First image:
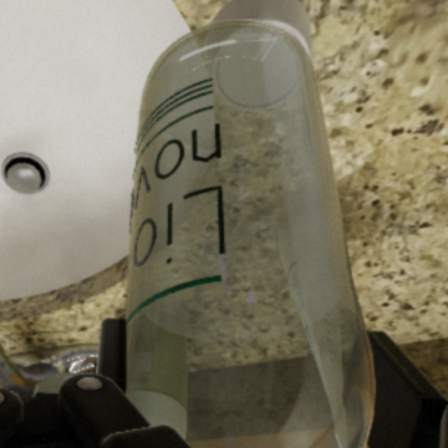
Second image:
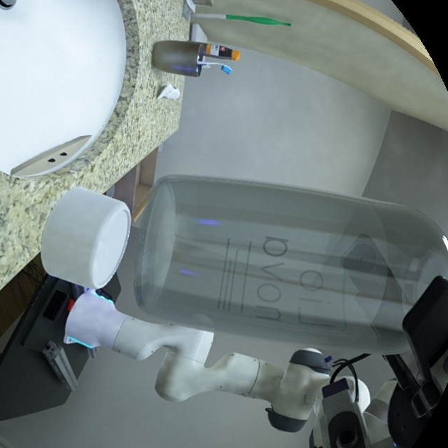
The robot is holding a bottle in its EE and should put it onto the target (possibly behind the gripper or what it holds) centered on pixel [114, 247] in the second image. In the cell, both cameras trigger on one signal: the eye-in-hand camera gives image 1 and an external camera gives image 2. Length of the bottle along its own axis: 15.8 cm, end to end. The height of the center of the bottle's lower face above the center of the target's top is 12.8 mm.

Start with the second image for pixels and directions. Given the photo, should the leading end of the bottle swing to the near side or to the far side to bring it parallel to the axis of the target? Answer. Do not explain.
Near side

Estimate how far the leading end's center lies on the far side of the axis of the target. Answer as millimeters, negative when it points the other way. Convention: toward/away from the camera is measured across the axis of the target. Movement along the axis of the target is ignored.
10
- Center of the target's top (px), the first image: [260, 68]
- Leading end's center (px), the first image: [225, 92]
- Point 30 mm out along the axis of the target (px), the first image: [267, 115]
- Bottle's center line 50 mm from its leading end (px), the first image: [231, 207]
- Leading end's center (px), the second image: [156, 244]
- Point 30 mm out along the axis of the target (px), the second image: [193, 275]
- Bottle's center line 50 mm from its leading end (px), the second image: [282, 263]
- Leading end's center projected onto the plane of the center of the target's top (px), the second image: [126, 235]
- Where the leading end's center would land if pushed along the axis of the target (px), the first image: [224, 74]
